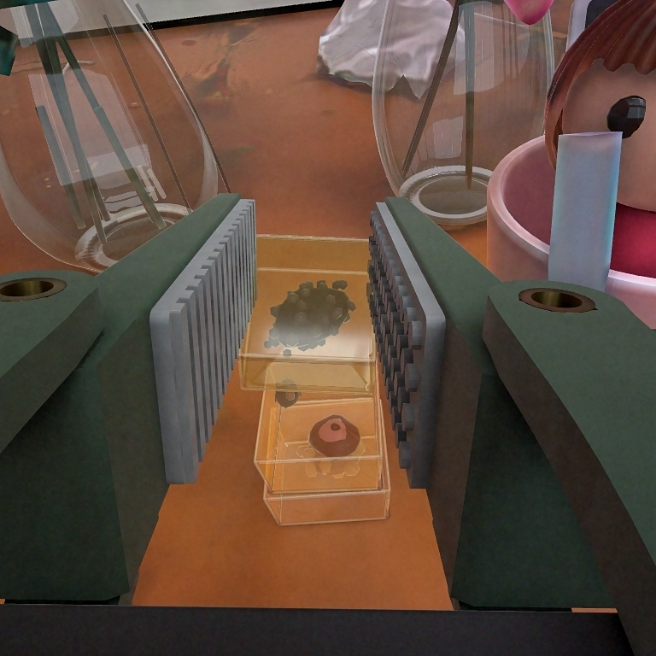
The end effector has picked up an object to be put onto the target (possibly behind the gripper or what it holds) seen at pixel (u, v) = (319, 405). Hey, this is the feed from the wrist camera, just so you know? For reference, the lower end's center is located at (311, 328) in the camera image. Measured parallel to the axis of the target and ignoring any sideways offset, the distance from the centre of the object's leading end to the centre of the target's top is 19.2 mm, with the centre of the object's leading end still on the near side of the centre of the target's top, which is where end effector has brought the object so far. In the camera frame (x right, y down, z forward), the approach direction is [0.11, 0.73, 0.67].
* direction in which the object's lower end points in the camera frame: [-0.02, 0.46, 0.89]
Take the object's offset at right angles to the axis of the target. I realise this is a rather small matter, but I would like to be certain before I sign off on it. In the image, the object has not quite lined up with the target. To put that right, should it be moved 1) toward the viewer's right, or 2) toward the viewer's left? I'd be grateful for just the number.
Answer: 2
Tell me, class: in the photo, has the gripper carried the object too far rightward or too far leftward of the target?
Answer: It has carried it too far rightward.
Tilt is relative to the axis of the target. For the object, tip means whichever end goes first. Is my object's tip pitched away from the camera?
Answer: Yes.
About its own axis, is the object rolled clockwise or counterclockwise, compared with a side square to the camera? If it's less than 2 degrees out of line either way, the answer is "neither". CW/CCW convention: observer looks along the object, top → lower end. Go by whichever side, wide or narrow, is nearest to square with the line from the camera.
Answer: clockwise
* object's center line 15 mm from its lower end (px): (310, 295)
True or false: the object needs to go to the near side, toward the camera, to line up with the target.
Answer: True
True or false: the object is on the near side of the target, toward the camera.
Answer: False
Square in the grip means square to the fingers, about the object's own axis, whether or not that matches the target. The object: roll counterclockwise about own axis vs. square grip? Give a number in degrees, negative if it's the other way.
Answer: -1
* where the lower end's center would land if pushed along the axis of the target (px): (320, 384)
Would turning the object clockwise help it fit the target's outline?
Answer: No.
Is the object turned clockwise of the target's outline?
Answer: Yes.
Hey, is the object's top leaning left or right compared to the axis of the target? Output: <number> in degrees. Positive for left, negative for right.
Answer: -4
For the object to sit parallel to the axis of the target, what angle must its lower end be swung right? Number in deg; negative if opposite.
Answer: 4
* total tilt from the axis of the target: 22 degrees
